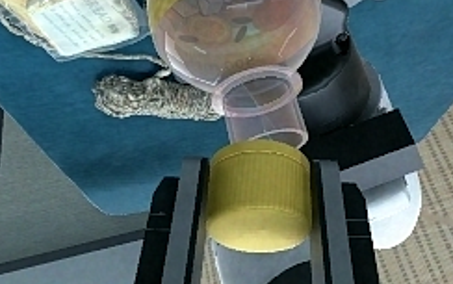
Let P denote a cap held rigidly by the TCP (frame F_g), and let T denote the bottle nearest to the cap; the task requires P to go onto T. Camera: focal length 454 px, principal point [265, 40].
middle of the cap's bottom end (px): [260, 167]
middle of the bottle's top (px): [271, 147]
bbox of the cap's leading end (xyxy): [210, 139, 309, 191]
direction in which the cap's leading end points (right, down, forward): [0.02, -0.69, 0.72]
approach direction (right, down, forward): [-0.25, -0.80, 0.54]
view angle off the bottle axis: 70°
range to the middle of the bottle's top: 15.1 cm
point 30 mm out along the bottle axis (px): [297, 243]
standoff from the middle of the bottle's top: 6.7 mm
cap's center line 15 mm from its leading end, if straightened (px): [272, 216]
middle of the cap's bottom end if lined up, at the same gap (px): [276, 166]
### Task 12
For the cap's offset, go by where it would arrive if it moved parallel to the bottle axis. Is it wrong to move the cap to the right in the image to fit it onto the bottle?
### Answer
No
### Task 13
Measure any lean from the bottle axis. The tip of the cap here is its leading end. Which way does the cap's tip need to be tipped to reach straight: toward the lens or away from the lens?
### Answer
Toward the lens, by 14°.
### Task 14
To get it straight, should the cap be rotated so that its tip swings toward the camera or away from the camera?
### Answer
Toward the camera
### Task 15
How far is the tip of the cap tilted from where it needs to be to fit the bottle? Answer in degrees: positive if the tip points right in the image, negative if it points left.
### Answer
+14°
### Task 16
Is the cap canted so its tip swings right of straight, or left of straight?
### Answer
Right
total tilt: 19°
